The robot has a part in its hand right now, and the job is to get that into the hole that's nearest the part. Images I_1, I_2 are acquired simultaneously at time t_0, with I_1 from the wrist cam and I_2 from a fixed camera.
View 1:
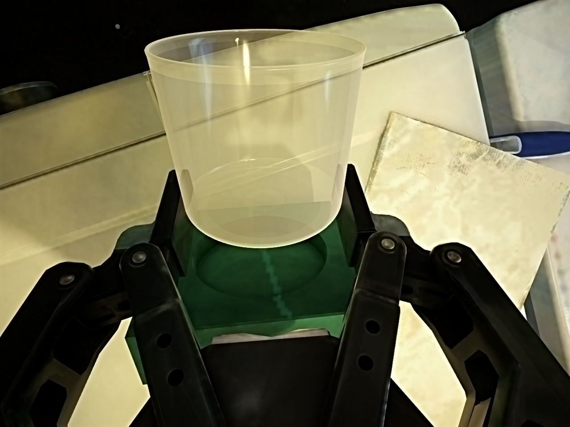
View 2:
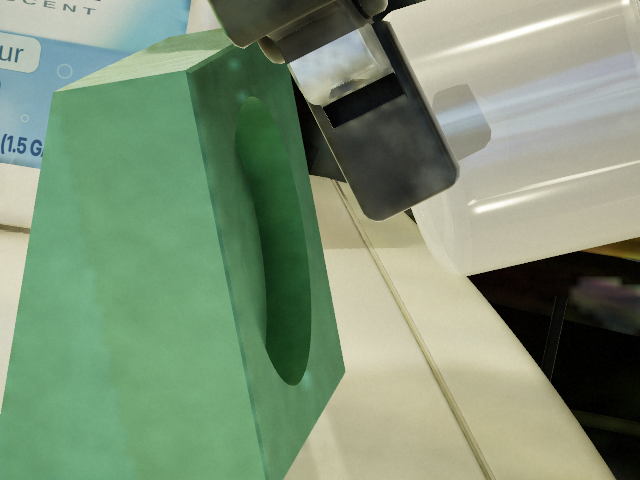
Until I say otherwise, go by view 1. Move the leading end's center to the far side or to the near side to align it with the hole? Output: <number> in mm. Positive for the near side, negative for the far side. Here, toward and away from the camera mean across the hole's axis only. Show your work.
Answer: View 1: leading end at (264,201), hole at (260,249)
View 2: leading end at (414,147), hole at (274,240)
Let g be the gap along the axis, d the offset away from view 1's camera, and s the offset to the right in view 1
s ≈ 3.1 mm
In view 1 it looks 19.4 mm out along the axis: 0.81 g + 0.59 d - 0.01 s = 19.4
In view 2 it looks -16.1 mm across the axis (down is positive): 0.99 d + 0.15 s = -16.1
Solving: g = 36.2 mm, d = -16.7 mm
Final answer: -16.7
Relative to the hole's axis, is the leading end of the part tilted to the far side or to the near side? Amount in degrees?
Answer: Far side, 6°
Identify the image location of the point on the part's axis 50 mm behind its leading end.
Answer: (258,70)
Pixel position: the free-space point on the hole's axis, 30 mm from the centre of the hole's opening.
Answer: (256,196)
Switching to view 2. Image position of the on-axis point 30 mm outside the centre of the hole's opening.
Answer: (401,222)
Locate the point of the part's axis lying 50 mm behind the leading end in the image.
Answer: (631,89)
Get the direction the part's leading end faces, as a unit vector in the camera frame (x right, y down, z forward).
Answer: [-0.94, 0.25, 0.22]
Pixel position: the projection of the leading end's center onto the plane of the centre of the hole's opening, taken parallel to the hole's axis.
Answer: (259,172)
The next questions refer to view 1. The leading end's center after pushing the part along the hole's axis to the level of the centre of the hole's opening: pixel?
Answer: (267,270)
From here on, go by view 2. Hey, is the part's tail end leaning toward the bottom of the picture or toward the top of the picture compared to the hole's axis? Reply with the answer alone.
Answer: Up
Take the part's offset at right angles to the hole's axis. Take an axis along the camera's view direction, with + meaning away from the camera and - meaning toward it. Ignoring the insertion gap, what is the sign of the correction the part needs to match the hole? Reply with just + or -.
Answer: +
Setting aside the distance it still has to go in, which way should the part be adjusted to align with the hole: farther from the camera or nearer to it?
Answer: Farther
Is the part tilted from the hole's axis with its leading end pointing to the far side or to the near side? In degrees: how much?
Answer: Far side, 1°
